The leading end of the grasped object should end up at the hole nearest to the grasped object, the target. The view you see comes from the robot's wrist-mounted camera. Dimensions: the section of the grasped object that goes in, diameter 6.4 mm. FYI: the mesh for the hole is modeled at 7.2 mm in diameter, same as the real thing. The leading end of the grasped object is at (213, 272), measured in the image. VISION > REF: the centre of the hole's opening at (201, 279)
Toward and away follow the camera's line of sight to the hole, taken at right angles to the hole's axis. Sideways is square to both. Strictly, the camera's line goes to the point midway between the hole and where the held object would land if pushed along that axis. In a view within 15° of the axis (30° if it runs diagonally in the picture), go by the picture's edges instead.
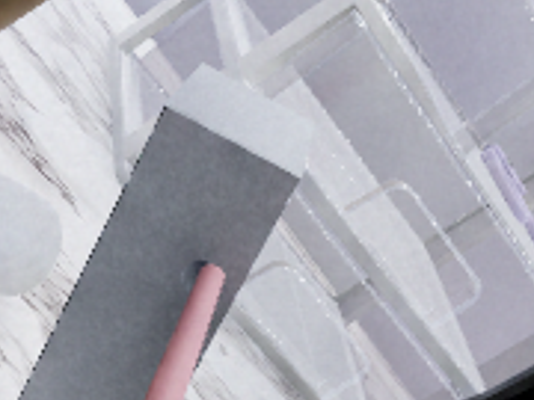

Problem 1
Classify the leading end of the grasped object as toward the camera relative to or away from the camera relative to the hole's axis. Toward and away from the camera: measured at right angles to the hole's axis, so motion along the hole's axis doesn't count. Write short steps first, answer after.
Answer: Leading end at (213, 272), hole at (201, 279)
Gap along the axis ≈ 3.0 mm
Pushed straight in, it lands at (214, 267)
Its miss has a component of 15.6 px toward the camera
Scale that way ≈ 5.15 px/mm
Offset = 15.6 / 5.15 = 3.0 mm
So: Toward
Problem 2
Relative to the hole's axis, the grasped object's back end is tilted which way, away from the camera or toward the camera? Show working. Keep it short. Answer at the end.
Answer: Leading end at (213, 272)
20 mm back along its center line: (184, 346)
If it were straight, that would be at (199, 305)
The difference has a component of 47.2 px away from the camera
At about 5.53 px/mm, that's 47.2 / 5.53 = 8.5 mm
Its back end leans asin(8.5 / 20) = 25° that way, so its leading end points toward the camera
So: Away
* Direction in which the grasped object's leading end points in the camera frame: [0.21, -0.67, 0.72]
